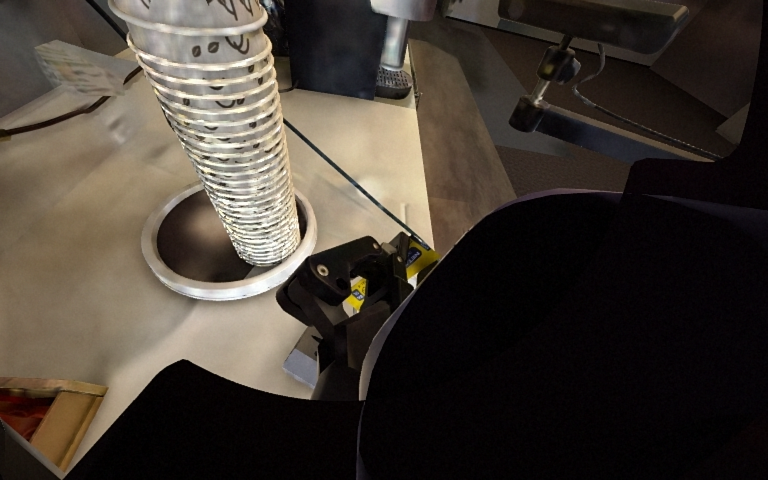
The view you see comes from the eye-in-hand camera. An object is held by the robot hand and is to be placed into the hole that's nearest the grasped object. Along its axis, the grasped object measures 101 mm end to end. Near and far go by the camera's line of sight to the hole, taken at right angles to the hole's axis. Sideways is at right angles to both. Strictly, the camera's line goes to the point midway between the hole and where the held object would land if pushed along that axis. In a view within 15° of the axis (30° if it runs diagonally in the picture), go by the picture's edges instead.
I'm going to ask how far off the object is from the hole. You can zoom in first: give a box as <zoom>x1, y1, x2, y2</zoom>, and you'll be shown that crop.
<zoom>270, 240, 440, 410</zoom>
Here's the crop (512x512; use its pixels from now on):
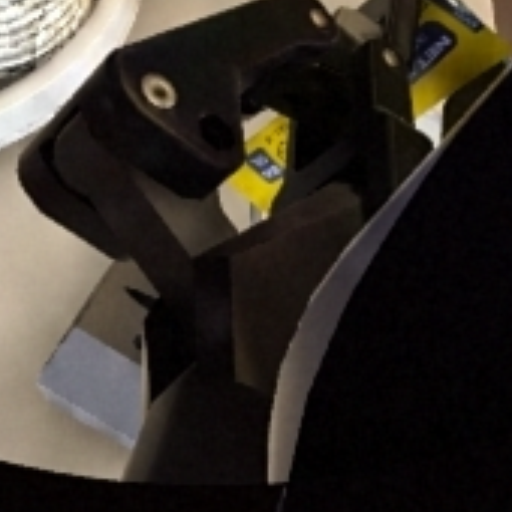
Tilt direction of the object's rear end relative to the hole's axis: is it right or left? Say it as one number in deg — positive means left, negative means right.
-9
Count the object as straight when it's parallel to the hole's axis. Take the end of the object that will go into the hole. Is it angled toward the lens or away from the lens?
Away from the lens
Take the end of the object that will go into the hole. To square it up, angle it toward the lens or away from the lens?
Toward the lens
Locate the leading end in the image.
(246, 197)
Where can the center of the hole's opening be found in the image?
(159, 308)
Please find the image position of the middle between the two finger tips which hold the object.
(434, 45)
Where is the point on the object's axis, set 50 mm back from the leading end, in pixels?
(348, 115)
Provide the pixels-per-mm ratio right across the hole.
2.8
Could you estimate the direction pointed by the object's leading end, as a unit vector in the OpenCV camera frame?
[-0.65, 0.59, 0.48]
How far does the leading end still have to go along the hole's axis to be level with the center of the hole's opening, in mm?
68 mm
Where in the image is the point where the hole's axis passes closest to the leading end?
(250, 195)
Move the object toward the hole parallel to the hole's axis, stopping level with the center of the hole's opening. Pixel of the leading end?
(154, 310)
